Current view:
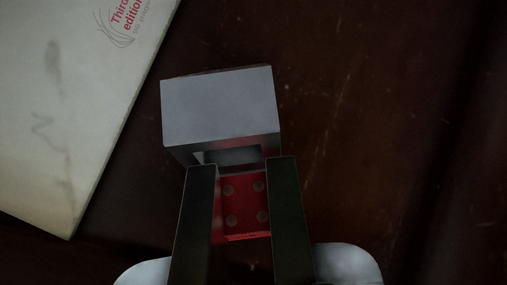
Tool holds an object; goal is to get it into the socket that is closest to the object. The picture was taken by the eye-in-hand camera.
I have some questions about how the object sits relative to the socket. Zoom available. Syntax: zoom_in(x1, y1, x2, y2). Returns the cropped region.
zoom_in(160, 90, 320, 250)
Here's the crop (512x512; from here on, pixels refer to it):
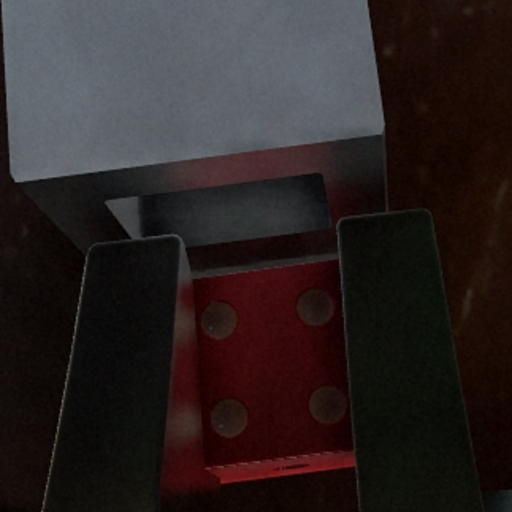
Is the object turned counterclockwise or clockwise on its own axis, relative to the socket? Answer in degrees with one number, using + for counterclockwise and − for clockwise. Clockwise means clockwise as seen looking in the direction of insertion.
+1
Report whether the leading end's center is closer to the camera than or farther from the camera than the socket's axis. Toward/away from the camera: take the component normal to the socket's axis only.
Farther
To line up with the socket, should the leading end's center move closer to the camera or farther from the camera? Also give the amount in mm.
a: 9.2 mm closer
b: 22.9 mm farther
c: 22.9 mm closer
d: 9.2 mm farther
a
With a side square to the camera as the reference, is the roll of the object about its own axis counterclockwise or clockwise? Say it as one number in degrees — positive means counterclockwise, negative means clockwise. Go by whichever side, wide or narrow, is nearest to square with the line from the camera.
+4
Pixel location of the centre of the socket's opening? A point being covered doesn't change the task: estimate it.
(225, 215)
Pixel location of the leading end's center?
(270, 287)
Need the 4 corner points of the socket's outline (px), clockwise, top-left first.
(102, 200), (322, 172), (333, 228), (143, 253)
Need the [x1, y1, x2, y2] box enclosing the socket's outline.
[102, 172, 333, 253]
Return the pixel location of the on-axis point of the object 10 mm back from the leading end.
(285, 407)
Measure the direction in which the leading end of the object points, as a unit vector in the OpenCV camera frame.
[-0.12, -0.95, 0.30]
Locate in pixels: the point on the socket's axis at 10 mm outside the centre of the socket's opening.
(238, 343)
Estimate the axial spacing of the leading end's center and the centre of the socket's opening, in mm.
3.9
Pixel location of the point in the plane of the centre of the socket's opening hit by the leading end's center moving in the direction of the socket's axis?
(265, 241)
